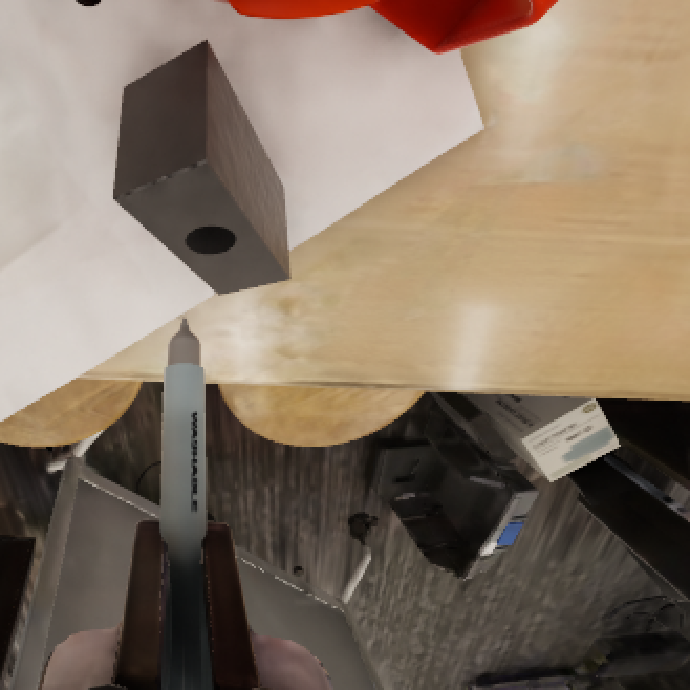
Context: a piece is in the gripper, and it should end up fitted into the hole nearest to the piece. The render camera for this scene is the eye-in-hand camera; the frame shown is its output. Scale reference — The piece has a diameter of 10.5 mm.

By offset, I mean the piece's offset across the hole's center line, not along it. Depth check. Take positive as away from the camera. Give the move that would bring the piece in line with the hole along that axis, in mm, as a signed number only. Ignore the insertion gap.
+7

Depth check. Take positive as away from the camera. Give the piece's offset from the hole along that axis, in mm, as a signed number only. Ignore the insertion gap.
-7

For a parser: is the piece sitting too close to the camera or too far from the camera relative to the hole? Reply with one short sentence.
It is too close to the camera.

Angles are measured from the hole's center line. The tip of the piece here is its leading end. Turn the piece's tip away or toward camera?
toward

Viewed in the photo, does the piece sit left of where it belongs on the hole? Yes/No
Yes

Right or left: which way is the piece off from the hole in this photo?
It's off to the left.
